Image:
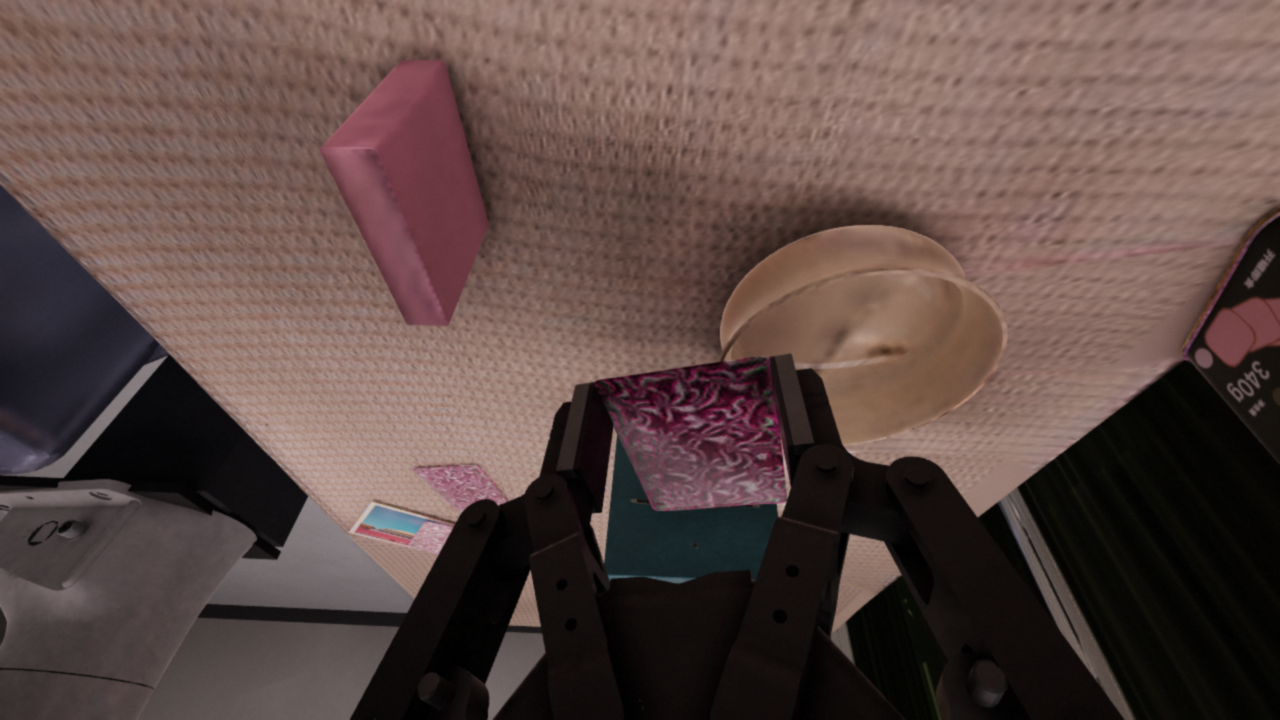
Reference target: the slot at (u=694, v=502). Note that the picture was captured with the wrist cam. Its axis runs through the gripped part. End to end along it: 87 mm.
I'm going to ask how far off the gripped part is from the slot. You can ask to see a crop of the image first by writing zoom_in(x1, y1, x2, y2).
zoom_in(530, 250, 930, 650)
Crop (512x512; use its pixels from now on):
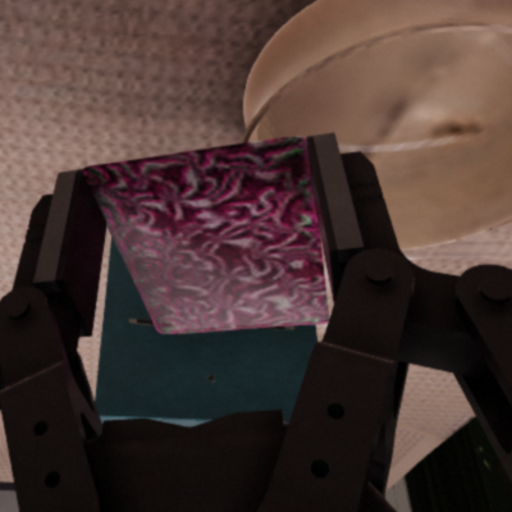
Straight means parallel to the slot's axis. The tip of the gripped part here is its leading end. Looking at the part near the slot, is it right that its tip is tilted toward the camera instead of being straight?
Yes
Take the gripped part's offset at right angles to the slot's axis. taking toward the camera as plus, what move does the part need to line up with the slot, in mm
-19.4 mm
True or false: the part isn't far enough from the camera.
True
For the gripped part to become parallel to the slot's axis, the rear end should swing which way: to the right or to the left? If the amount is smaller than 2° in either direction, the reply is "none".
right
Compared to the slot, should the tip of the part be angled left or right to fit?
Left.
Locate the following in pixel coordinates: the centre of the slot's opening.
[210, 322]
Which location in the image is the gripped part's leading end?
[241, 329]
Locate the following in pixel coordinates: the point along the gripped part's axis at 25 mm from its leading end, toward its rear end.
[229, 288]
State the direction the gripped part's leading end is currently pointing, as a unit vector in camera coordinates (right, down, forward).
[0.25, 0.69, 0.68]
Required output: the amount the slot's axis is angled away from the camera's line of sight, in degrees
25
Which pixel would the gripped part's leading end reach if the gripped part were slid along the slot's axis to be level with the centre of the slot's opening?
[236, 373]
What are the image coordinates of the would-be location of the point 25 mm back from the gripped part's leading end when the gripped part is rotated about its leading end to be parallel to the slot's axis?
[246, 293]
